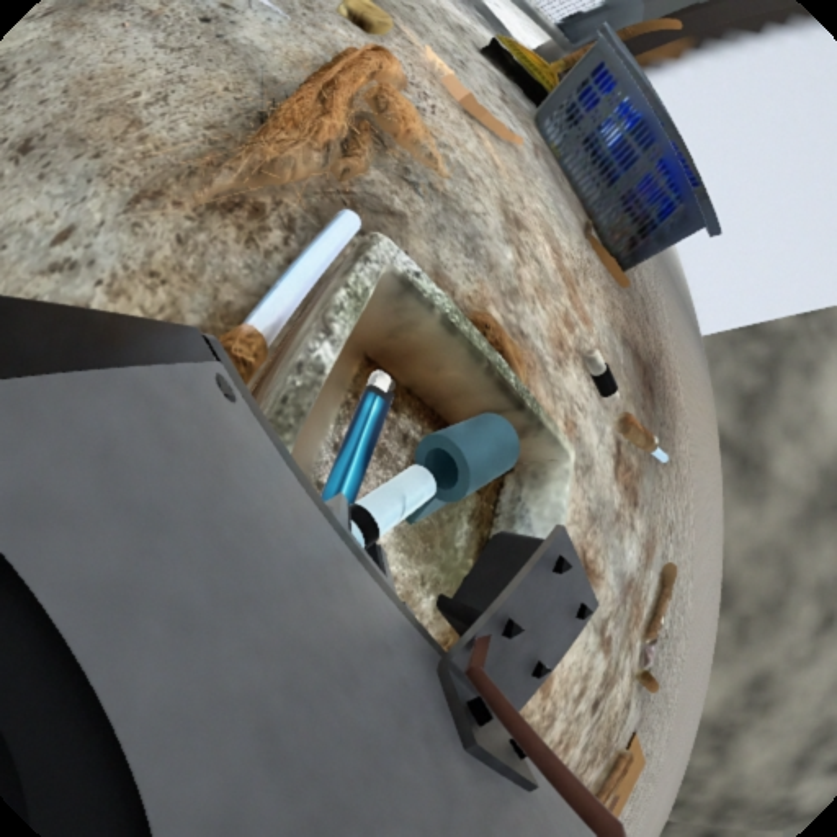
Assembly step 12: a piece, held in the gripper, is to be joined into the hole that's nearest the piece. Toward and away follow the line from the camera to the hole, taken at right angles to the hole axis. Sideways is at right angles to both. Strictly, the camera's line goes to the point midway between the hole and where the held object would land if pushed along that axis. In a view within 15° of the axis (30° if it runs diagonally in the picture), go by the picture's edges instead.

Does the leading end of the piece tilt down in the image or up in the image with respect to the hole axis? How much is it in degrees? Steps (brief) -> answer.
Leading end at (421, 481)
30 mm back along its center line: (381, 510)
If it were straight, that would be at (376, 502)
The difference has a component of 8.6 px down in the image
At about 2.18 px/mm, that's 8.6 / 2.18 = 3.9 mm
Its back end leans asin(3.9 / 30) = 7° that way, so its leading end points up in the image
So: up, 7 degrees
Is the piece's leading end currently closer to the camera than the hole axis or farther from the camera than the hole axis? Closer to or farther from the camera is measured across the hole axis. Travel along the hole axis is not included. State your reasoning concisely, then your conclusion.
Leading end at (421, 481), hole at (440, 469)
Gap along the axis ≈ 4.4 mm
Pushed straight in, it lands at (427, 478)
Its miss has a component of 16.3 px farther from the camera
Scale that way ≈ 1.35 px/mm
Offset = 16.3 / 1.35 = 12.1 mm
So: farther
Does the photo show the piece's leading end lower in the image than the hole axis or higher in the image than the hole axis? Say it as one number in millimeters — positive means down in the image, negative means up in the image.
1.2
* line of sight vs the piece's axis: 49 degrees
